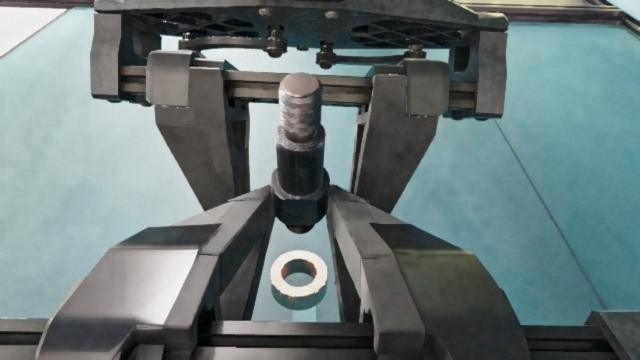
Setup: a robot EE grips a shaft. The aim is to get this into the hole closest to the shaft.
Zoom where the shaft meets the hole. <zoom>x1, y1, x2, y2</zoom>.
<zoom>130, 110, 370, 350</zoom>
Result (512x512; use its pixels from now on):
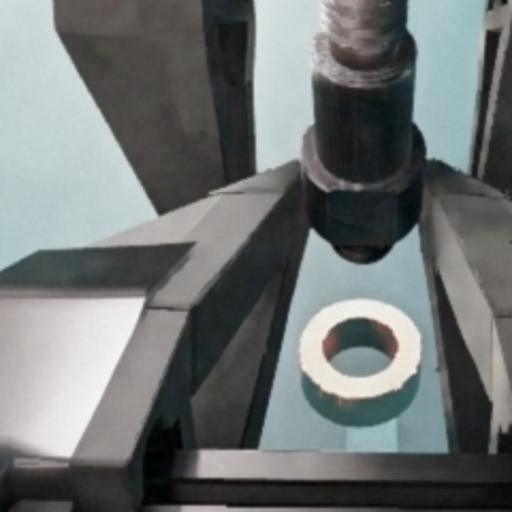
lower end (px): [361, 240]
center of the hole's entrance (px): [360, 346]
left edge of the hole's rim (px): [322, 346]
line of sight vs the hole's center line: 38°
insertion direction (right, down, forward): [-0.03, 0.77, 0.64]
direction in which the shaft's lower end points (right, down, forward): [-0.04, 0.63, 0.77]
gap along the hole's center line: 32 mm
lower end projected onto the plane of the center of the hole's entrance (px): [362, 352]

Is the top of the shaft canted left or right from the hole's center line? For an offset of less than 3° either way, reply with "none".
none

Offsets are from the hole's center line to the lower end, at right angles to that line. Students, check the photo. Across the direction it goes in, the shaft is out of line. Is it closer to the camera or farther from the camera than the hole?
Closer

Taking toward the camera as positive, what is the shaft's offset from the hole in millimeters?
2 mm

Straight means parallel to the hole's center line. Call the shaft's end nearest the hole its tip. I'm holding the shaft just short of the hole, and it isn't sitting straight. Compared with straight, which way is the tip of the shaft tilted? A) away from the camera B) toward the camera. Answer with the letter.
A
